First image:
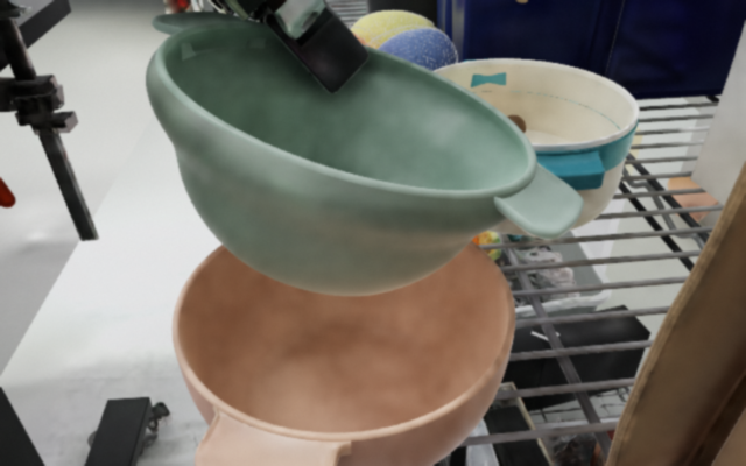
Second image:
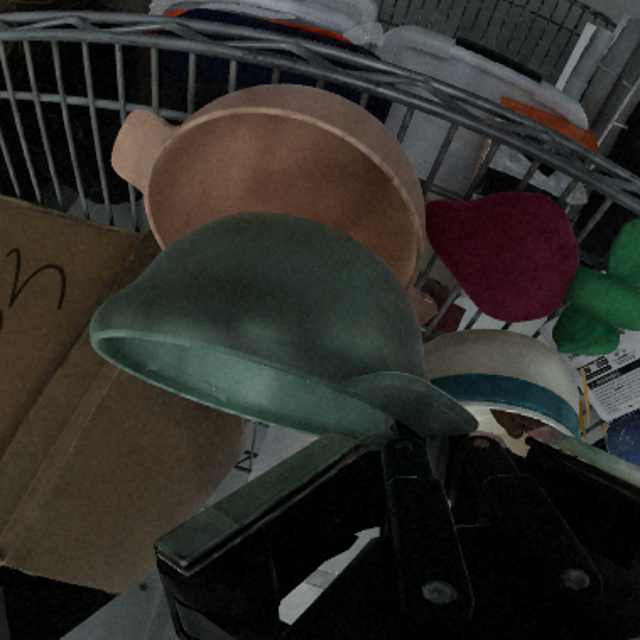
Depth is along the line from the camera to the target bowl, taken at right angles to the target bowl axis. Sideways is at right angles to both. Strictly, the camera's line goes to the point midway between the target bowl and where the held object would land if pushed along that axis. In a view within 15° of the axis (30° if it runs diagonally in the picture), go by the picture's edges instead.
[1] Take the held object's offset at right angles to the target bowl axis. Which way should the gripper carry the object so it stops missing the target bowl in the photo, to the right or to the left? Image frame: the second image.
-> It should carry it to the left.
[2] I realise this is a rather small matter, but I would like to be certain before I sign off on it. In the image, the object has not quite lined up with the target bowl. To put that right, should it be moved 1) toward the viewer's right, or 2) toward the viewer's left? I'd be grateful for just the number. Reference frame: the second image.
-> 2
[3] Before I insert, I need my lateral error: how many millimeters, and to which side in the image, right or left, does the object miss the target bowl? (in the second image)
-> 13.8 mm, right
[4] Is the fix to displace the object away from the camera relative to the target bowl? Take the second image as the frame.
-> Yes
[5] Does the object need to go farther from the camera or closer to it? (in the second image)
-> Farther from the camera, by 10.2 mm.
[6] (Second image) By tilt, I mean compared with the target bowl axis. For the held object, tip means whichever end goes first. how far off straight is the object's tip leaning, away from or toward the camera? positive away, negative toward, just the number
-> -17°
